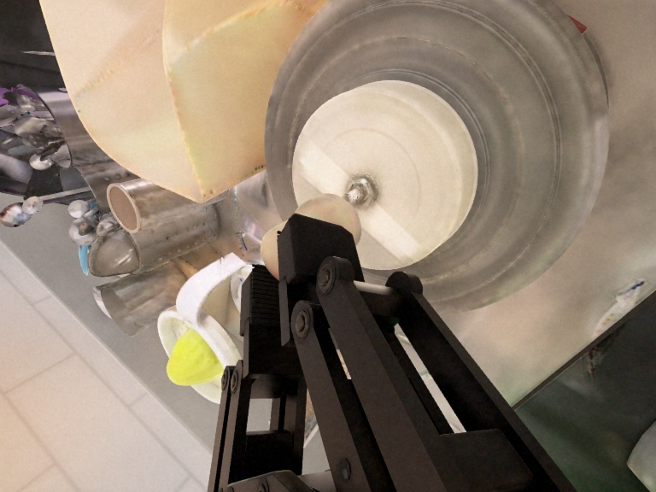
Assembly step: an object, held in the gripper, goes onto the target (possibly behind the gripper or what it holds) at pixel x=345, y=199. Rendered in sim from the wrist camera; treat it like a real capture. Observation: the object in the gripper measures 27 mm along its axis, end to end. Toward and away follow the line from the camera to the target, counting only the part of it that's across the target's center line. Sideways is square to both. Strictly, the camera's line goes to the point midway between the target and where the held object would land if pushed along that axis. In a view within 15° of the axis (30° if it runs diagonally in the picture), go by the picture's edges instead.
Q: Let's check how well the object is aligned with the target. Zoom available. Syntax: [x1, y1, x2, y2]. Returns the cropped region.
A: [290, 140, 440, 290]
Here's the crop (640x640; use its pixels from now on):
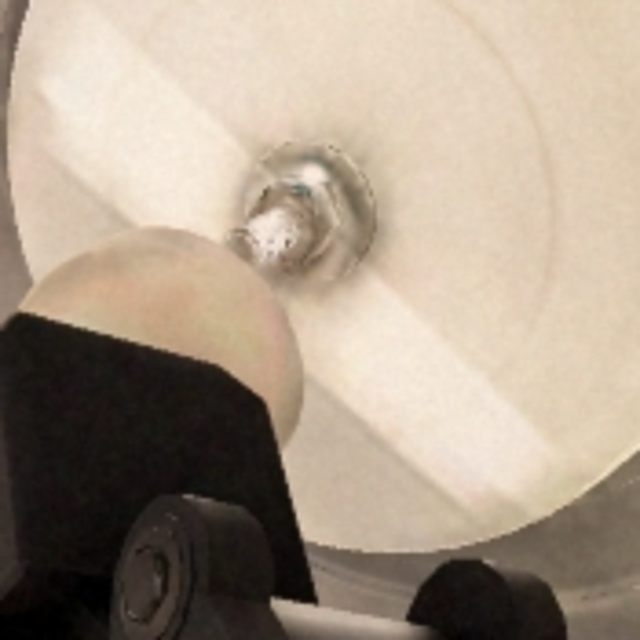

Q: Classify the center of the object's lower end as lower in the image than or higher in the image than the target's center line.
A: Lower

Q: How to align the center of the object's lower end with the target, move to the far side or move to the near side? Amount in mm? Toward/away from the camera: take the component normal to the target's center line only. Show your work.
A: Leading end at (179,359), target at (237,253)
Gap along the axis ≈ 29.2 mm
Pushed straight on, it lands at (338,256)
Its miss has a component of 85.6 px to the near side
Scale that way ≈ 8.86 px/mm
Offset = 85.6 / 8.86 = 9.7 mm
=> Far side, 9.7 mm

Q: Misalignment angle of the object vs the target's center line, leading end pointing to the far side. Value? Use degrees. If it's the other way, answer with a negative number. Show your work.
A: If it were straight, the object would be seen about 38° from end-on
It's seen about 37° from end-on
Its rear end leans 38 - 37 = 1° to the near side, so its leading end points to the far side
=> 1
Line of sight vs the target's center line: 34°
